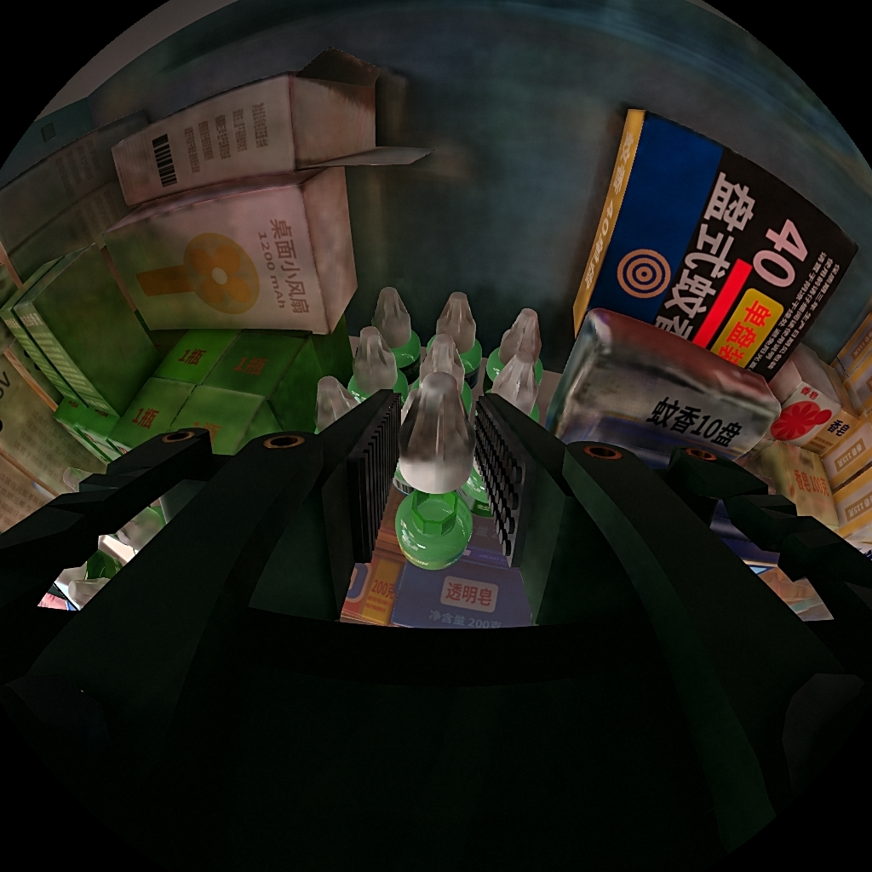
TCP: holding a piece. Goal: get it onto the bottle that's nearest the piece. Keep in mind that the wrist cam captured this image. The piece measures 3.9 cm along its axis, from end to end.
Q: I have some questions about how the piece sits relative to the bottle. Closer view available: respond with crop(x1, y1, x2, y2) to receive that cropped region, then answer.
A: crop(290, 360, 540, 610)
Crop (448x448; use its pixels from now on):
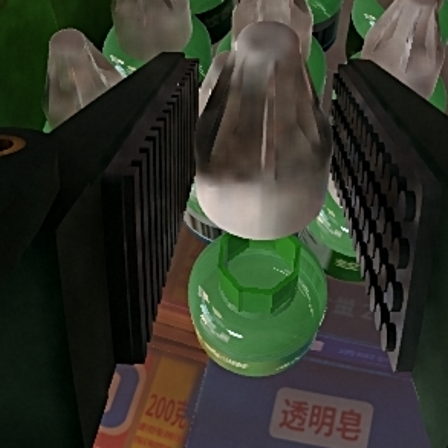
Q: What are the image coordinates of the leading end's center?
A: (261, 184)
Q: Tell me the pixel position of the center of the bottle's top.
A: (259, 255)
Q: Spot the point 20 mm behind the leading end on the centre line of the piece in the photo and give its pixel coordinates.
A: (265, 118)
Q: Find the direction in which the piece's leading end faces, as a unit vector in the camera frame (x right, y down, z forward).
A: [-0.03, 0.66, 0.75]
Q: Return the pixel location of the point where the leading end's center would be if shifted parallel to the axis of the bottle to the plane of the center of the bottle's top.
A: (258, 247)
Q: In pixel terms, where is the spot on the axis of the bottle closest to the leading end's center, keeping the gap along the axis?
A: (262, 194)
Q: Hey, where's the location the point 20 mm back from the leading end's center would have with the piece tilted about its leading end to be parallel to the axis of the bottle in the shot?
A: (263, 130)
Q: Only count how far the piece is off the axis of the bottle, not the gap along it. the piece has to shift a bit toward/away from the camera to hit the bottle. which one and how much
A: toward, 2.2 mm
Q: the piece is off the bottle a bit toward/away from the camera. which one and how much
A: away, 2.2 mm
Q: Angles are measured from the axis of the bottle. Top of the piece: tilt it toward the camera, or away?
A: Toward
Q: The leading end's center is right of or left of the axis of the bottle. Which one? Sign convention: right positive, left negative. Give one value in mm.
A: -0.3
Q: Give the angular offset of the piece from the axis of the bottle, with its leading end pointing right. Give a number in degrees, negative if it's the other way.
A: -0.3
